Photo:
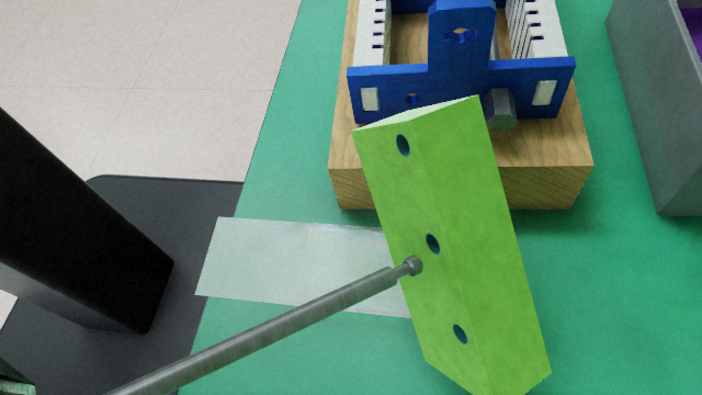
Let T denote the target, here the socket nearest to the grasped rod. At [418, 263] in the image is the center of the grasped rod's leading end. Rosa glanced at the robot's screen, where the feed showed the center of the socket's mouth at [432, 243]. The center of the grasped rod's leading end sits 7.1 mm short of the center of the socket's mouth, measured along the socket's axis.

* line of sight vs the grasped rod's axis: 60 degrees
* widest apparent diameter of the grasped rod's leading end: 20 px
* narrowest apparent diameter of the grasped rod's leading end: 10 px
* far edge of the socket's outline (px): [428, 246]
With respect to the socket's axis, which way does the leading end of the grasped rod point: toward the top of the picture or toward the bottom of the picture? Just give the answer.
down
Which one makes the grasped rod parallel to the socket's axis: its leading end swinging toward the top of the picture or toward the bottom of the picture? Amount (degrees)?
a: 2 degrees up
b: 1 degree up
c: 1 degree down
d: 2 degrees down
a
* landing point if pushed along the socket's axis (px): [437, 253]
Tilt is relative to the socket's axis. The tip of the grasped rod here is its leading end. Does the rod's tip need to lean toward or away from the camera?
It needs to lean toward the camera.
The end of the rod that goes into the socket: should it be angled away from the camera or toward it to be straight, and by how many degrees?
Toward the camera, 5°
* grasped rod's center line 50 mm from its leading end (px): [265, 334]
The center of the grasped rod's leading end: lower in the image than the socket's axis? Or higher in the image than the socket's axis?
lower
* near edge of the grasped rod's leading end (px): [423, 260]
